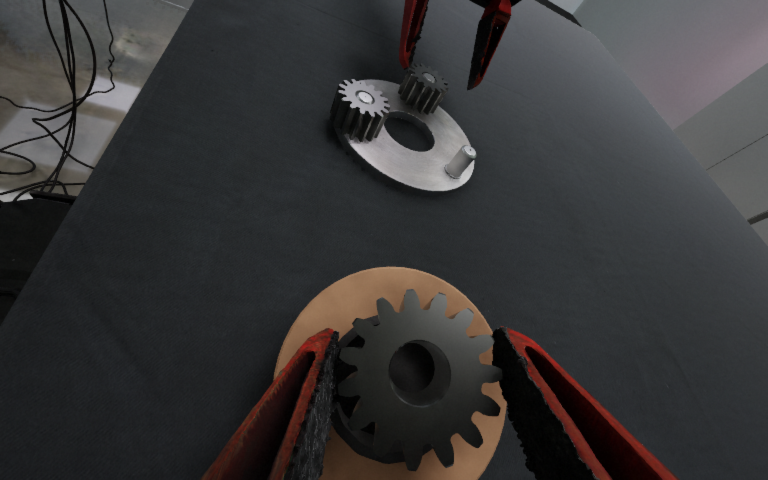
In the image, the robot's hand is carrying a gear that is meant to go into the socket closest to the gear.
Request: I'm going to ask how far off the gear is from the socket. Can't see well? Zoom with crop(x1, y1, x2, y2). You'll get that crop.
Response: crop(270, 190, 560, 480)
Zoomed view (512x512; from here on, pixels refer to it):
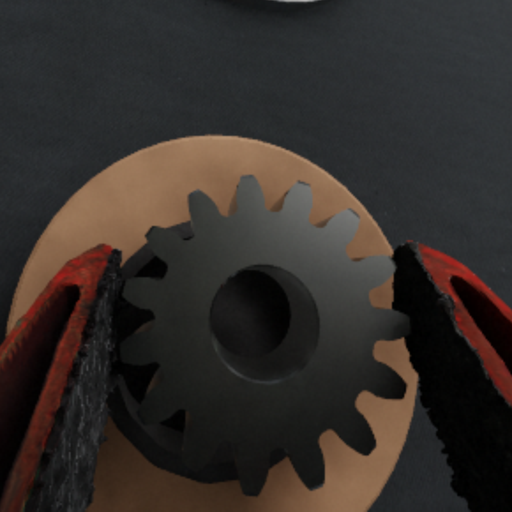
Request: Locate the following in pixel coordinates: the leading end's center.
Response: (249, 312)
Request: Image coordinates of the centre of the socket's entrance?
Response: (220, 341)
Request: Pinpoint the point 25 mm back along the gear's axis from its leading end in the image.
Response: (264, 322)
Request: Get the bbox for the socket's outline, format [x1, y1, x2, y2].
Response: [113, 230, 323, 462]
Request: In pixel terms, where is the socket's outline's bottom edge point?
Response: (221, 464)
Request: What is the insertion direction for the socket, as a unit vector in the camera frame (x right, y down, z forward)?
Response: [-0.12, 0.26, 0.96]
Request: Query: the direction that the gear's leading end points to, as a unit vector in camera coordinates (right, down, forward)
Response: [0.00, 0.32, 0.95]
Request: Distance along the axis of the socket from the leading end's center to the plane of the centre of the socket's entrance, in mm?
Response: Unclear when looking along the axis: probably 6 to 19 mm. A side view would help.
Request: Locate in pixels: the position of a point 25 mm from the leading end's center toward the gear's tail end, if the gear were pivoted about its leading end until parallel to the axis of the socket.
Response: (285, 334)
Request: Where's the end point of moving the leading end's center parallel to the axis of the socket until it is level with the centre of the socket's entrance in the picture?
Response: (237, 305)
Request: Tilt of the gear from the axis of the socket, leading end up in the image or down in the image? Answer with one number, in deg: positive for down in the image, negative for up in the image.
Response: +4
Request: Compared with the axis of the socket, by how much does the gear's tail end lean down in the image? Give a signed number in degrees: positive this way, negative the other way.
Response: -4
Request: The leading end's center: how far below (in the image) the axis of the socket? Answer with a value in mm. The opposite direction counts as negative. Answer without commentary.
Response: -6.8
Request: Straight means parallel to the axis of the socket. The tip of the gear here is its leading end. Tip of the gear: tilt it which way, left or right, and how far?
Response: 7° to the left
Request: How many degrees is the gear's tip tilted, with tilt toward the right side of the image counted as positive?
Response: 7°
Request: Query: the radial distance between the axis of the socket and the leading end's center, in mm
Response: 7.7 mm
